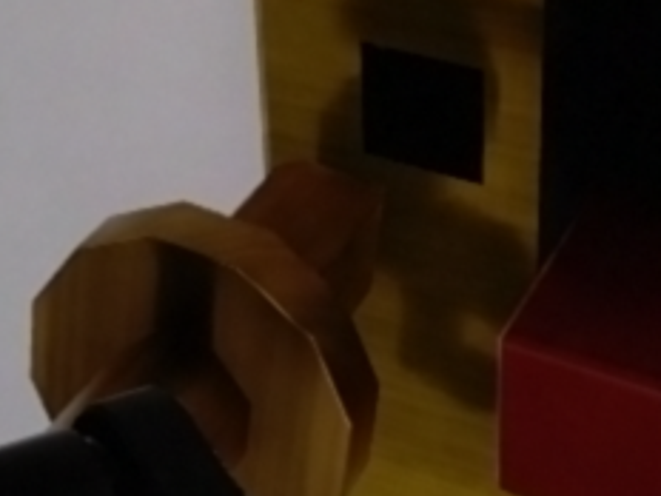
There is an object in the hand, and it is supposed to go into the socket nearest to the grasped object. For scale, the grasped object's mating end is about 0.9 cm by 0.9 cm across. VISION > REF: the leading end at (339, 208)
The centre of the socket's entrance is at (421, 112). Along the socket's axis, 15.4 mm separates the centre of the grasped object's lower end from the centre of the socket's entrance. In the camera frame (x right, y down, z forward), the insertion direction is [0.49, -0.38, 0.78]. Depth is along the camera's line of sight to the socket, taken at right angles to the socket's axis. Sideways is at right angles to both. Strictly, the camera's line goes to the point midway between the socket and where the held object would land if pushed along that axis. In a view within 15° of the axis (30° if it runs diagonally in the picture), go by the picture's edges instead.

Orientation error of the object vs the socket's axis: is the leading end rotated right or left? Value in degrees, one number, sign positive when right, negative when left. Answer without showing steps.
-1

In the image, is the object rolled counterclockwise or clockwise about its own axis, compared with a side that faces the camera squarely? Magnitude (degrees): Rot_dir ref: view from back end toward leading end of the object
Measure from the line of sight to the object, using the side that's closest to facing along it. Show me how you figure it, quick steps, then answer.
Across its leading end, its midline runs from (294, 193) to (385, 223)
Square to the camera, that would run from (301, 176) to (377, 241)
So it's rolled about 27° counterclockwise
=> 27° counterclockwise

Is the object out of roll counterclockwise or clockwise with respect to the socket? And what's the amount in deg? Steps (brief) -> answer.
Across its leading end, its midline runs from (294, 193) to (385, 223)
Matched to the socket, that would run from (294, 197) to (385, 219)
So it's rolled about 6° clockwise
=> 6° clockwise

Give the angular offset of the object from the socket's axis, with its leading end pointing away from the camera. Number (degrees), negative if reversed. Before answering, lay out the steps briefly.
Leading end at (339, 208)
20 mm back along its center line: (228, 344)
If it were straight, that would be at (209, 360)
The difference has a component of 23.0 px towards the camera
At about 9.09 px/mm, that's 23.0 / 9.09 = 2.5 mm
Its back end leans asin(2.5 / 20) = 7° that way, so its leading end points away from the camera
=> 7
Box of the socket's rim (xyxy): [366, 47, 477, 178]
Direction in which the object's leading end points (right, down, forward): [0.42, -0.31, 0.85]
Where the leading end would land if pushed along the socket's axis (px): (419, 114)
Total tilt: 7°
